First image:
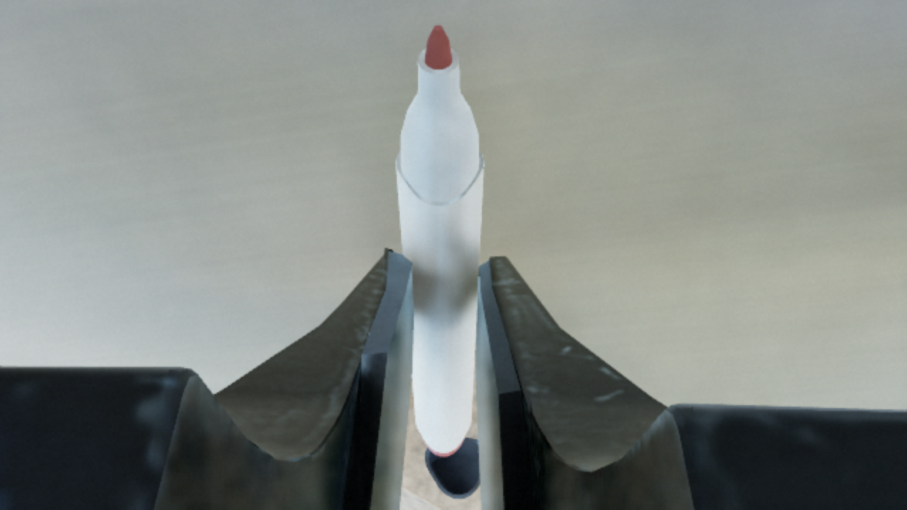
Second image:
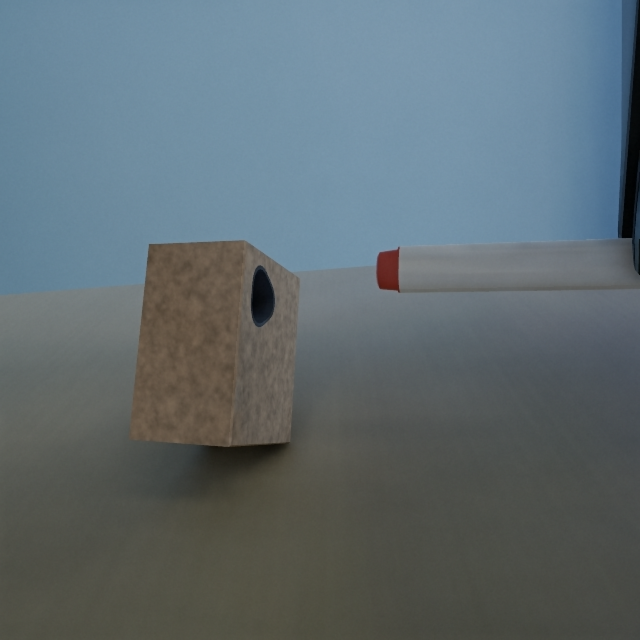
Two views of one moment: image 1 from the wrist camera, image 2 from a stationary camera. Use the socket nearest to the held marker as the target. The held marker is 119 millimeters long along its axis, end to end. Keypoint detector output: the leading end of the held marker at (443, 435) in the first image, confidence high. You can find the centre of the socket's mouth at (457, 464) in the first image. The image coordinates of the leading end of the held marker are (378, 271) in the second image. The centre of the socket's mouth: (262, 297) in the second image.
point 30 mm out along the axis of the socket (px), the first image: (465, 418)
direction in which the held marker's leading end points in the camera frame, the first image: [0.00, 0.56, 0.83]
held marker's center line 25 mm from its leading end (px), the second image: (474, 269)
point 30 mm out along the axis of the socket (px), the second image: (367, 296)
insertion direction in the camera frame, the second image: [-0.95, 0.00, 0.31]
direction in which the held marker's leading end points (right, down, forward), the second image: [-0.97, 0.00, 0.26]
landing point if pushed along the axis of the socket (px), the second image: (267, 274)
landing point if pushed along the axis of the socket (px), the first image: (437, 484)

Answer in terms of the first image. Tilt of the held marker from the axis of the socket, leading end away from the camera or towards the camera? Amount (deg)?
towards, 0.3 degrees

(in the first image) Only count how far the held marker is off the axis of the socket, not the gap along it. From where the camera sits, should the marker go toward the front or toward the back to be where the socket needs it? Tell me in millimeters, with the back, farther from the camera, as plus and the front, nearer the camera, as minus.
+6.0 mm

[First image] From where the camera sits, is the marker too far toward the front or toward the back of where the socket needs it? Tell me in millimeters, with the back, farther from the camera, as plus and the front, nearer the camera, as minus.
-6.0 mm

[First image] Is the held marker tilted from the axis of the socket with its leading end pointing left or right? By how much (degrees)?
right, 3.1 degrees

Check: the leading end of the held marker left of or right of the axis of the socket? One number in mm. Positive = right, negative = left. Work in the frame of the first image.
-4.4

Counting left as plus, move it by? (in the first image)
-4.4 mm
